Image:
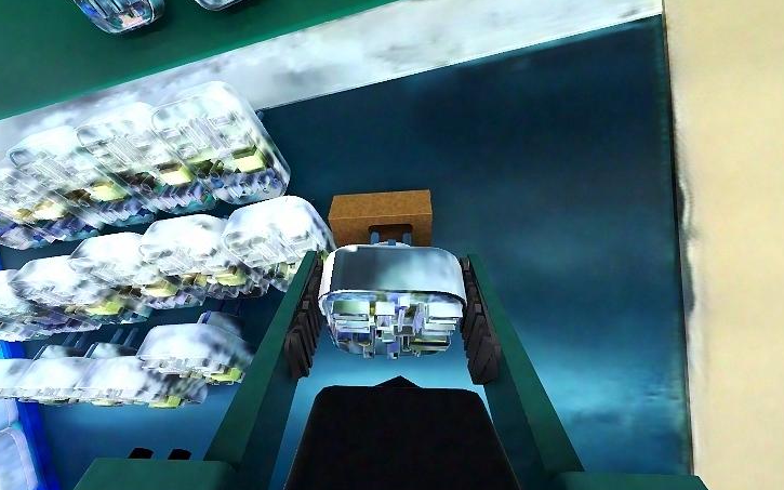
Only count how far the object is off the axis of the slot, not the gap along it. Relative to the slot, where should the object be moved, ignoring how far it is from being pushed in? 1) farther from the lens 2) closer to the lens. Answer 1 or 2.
2
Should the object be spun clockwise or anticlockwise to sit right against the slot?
anticlockwise
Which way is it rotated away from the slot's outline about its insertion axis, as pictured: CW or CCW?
CW
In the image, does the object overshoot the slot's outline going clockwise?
Yes.
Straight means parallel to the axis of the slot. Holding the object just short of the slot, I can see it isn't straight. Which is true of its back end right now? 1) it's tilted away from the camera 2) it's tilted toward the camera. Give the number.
1
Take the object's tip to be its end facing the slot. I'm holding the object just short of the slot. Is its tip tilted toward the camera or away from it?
Toward the camera.
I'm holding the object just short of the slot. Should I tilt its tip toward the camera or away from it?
Away from the camera.
